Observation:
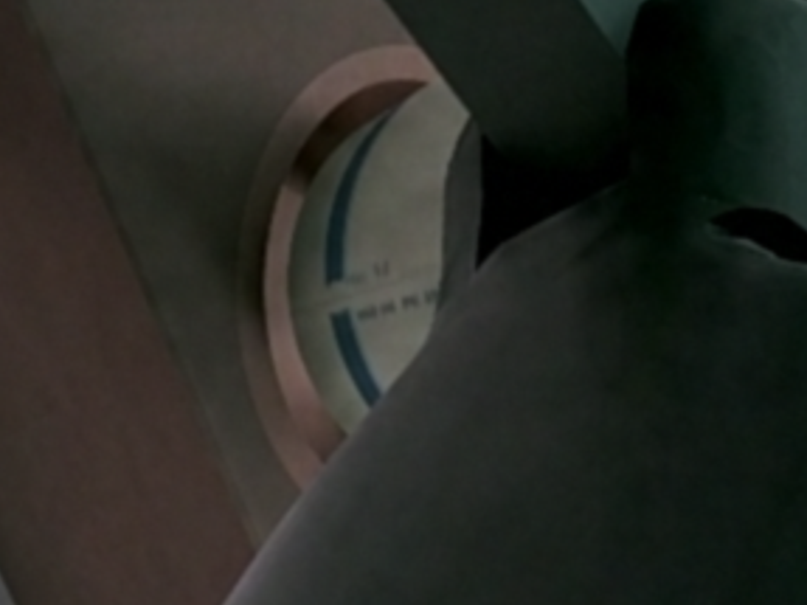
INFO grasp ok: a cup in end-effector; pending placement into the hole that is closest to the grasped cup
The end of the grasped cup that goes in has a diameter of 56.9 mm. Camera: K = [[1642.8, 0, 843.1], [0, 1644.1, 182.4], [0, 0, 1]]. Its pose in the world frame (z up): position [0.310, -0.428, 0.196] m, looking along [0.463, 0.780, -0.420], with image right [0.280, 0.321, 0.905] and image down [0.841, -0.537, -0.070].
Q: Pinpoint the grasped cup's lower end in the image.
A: (469, 292)
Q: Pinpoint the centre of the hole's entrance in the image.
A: (423, 291)
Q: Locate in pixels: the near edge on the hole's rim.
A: (265, 299)
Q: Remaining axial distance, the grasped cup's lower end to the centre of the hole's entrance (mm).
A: 11.0 mm
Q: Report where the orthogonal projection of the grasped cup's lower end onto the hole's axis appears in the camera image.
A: (488, 288)
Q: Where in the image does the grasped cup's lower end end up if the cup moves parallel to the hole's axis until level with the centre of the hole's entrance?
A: (403, 295)
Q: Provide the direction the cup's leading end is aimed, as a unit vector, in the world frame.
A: [0.28, 0.20, -0.94]
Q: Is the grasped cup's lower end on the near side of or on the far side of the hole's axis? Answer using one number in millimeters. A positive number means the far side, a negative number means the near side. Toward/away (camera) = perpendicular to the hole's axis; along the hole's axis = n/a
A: -4.1
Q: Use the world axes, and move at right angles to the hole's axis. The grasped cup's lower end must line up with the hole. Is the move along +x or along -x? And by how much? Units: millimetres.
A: +x, 1.9 mm
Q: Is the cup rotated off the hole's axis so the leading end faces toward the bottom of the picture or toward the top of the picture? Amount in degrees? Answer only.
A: down, 7°
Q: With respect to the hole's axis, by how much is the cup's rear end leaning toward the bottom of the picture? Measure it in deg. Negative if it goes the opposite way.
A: -7
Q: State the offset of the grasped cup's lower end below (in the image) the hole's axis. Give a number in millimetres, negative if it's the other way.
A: +0.5
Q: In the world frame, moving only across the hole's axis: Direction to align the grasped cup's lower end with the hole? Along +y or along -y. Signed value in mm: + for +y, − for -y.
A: +3.6
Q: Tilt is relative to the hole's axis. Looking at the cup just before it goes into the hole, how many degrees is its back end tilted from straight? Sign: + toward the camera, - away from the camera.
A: +19°
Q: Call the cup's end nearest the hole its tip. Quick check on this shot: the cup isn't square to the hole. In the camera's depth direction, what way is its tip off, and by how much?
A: Away from the camera, 19°
